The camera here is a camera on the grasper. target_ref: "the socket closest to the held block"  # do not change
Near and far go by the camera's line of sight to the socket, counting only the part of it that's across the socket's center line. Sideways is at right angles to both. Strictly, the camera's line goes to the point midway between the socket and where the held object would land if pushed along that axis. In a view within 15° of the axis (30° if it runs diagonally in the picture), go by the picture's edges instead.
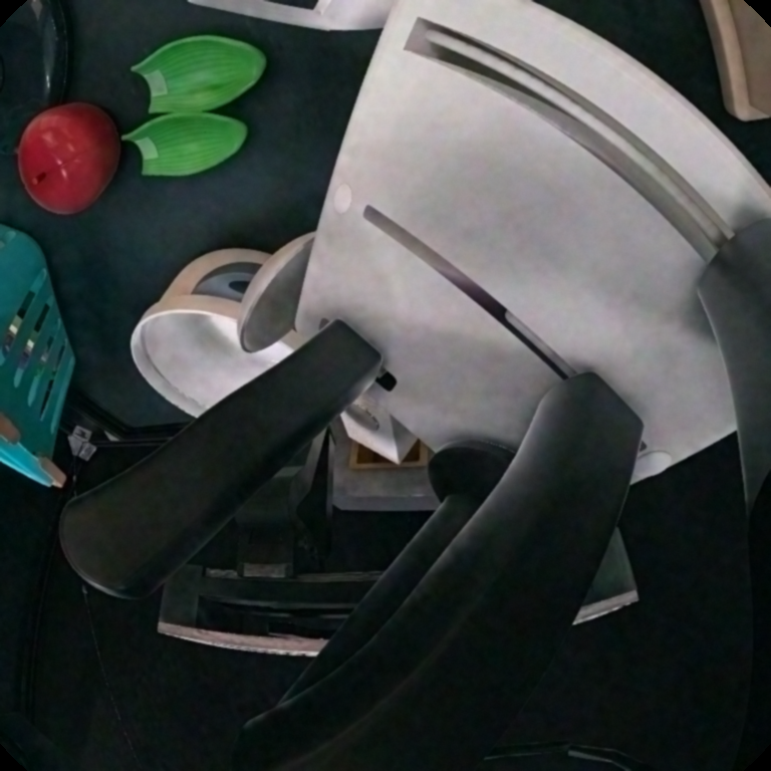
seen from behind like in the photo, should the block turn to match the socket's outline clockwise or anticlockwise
anticlockwise
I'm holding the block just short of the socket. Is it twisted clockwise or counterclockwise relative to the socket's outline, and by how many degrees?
Clockwise, 28 degrees.
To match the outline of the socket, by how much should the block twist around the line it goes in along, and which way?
Anticlockwise, 28°.
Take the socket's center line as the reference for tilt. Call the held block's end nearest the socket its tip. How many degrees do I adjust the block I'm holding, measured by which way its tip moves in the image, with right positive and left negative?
12°
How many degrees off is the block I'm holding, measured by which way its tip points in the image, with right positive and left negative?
-12°
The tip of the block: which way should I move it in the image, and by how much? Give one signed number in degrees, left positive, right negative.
-12°
